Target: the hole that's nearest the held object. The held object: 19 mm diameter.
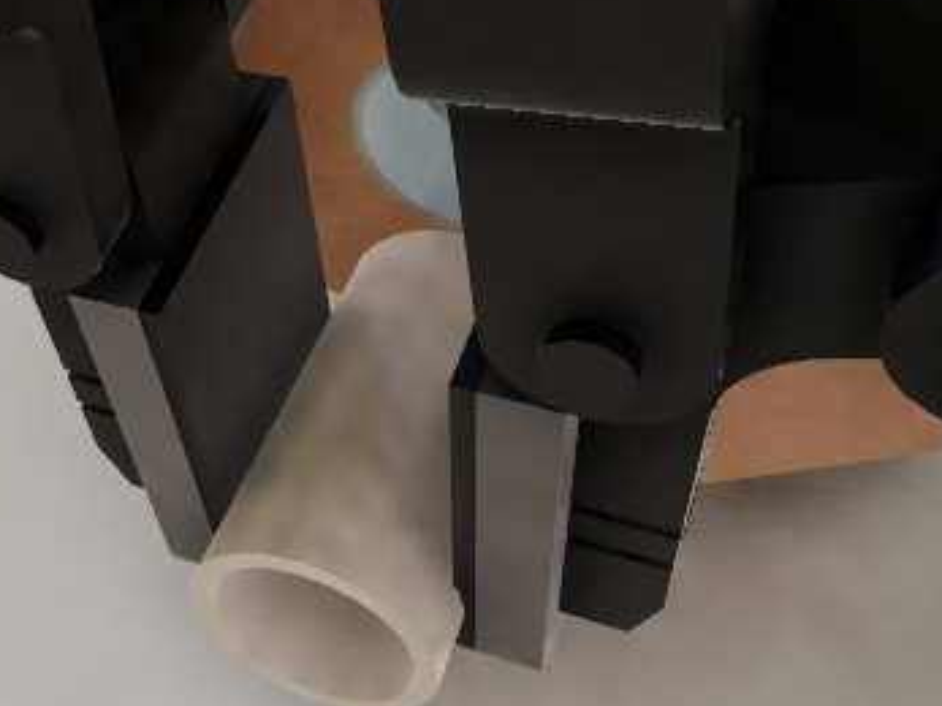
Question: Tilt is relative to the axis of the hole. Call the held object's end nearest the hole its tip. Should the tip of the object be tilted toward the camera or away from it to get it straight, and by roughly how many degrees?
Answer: Toward the camera, 5°
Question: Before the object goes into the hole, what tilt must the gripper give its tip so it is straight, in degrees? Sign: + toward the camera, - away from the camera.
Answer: +5°
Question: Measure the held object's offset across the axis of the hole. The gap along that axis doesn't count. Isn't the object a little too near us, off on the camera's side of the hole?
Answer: No
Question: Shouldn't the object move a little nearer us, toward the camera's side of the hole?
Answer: Yes
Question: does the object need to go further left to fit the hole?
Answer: yes
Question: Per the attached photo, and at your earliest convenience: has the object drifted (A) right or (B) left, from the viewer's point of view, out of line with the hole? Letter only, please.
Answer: A
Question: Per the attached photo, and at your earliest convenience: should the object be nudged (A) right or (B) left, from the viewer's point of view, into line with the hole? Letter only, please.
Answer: B
